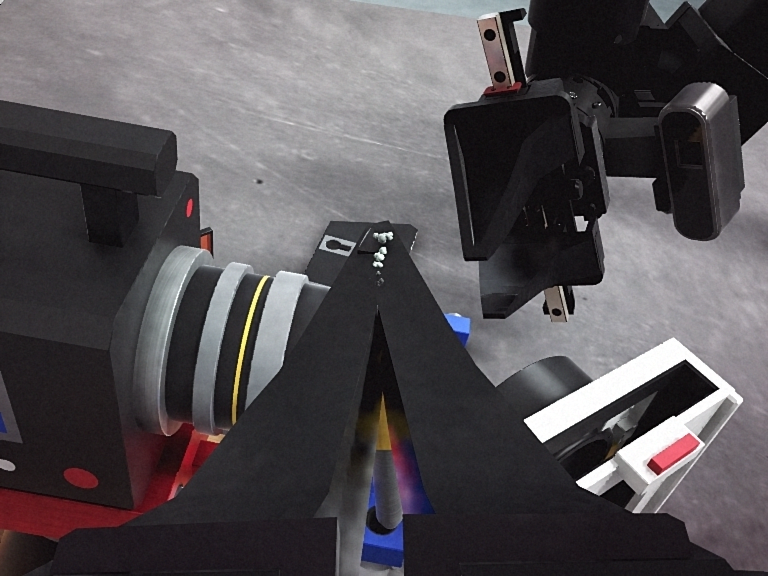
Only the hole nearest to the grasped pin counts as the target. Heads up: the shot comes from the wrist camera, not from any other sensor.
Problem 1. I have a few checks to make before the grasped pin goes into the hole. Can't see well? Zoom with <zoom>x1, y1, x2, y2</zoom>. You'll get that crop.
<zoom>310, 396, 490, 576</zoom>
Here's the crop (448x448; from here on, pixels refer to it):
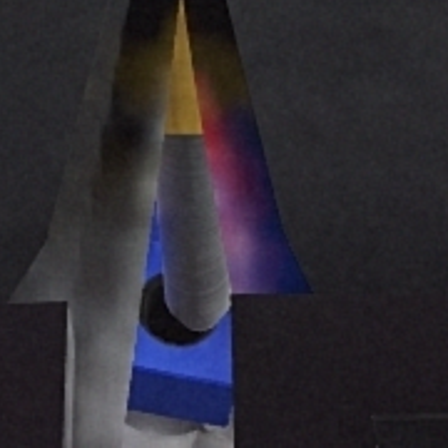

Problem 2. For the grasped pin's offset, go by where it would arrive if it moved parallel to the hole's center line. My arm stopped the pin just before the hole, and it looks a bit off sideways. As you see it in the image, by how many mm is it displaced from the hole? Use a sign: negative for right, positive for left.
-2.4 mm

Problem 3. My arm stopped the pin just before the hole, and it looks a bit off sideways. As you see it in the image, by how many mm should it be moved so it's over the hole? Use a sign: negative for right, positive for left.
+2.4 mm

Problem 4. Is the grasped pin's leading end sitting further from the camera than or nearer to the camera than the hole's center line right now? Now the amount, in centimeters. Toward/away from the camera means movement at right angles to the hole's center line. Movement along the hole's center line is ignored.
nearer, 0.70 cm

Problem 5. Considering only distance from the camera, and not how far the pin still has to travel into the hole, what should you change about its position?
Move it farther from the camera

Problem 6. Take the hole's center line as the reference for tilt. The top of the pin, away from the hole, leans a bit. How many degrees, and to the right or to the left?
8° to the left

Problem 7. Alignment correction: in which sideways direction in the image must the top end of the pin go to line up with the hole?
Right

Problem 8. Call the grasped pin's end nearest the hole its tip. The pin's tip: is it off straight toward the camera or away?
Away, by 9°.

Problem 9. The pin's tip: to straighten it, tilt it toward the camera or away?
Toward, by 9°.
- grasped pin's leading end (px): [200, 313]
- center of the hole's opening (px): [177, 308]
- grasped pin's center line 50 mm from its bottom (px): [185, 66]
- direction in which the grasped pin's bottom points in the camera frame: [0.03, 0.65, 0.76]
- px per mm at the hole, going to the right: 9.0
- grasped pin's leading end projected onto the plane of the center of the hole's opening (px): [184, 370]
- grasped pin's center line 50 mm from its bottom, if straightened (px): [281, 13]
